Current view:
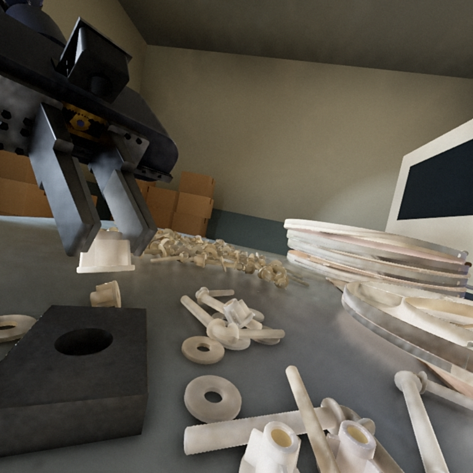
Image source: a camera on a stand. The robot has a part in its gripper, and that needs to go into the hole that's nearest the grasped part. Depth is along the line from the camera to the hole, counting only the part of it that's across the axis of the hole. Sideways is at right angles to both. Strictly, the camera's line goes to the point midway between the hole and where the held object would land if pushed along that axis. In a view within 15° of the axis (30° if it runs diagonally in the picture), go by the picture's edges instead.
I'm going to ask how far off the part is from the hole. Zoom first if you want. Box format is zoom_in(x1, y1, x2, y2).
zoom_in(0, 180, 200, 380)
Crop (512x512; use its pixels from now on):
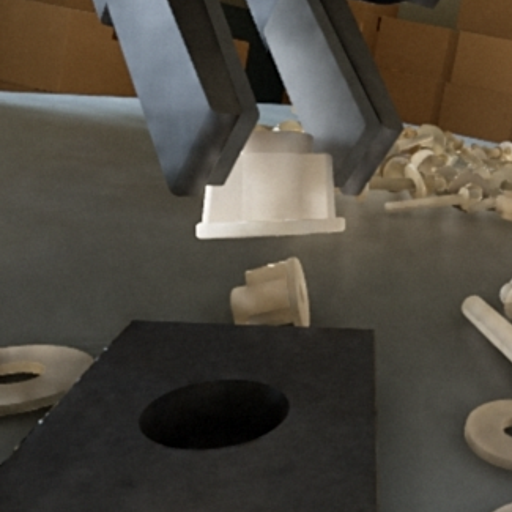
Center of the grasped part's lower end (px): x=274, y=233
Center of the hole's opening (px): x=218, y=411
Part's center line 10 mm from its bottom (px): x=275, y=179
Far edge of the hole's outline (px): x=225, y=379
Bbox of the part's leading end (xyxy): [197, 230, 345, 238]
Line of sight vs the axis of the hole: 60°
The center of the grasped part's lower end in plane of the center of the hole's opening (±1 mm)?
No
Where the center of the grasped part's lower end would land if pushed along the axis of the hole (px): x=241, y=427
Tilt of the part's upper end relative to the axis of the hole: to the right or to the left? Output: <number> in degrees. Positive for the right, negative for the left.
-7
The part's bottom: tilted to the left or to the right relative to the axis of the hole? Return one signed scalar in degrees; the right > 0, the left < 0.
7
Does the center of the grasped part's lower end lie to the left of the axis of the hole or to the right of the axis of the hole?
Right
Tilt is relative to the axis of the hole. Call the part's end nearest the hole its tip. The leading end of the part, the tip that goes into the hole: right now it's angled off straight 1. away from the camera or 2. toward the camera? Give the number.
2
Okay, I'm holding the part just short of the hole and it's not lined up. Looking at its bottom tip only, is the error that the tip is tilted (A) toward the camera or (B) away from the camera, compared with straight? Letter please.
A
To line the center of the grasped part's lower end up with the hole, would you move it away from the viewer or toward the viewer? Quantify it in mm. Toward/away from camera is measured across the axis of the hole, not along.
6.2 mm away
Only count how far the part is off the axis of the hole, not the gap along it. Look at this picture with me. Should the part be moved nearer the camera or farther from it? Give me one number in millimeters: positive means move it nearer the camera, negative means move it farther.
-6.2 mm
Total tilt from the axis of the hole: 17°
